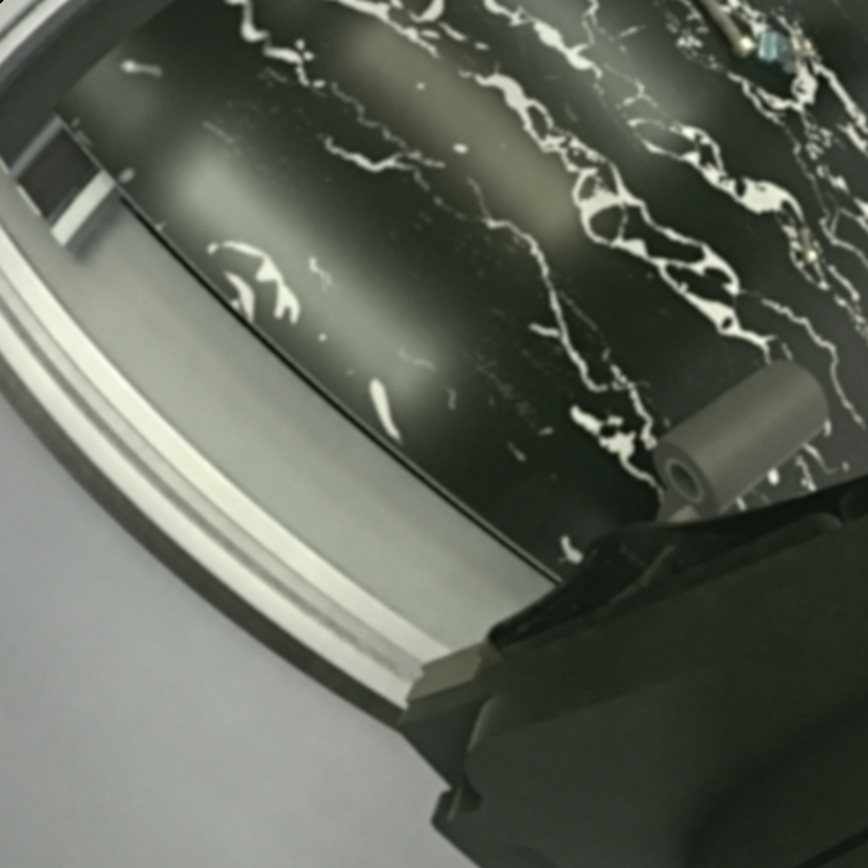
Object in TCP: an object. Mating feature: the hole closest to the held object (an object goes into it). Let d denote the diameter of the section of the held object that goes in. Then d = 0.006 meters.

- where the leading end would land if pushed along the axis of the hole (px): [701, 507]
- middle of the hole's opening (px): [684, 481]
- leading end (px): [694, 513]

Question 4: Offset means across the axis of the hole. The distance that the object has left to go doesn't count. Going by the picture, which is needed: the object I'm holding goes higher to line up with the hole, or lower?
higher

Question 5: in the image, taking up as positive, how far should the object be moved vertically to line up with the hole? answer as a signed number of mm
+8 mm
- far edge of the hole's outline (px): [677, 486]
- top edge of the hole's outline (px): [670, 463]
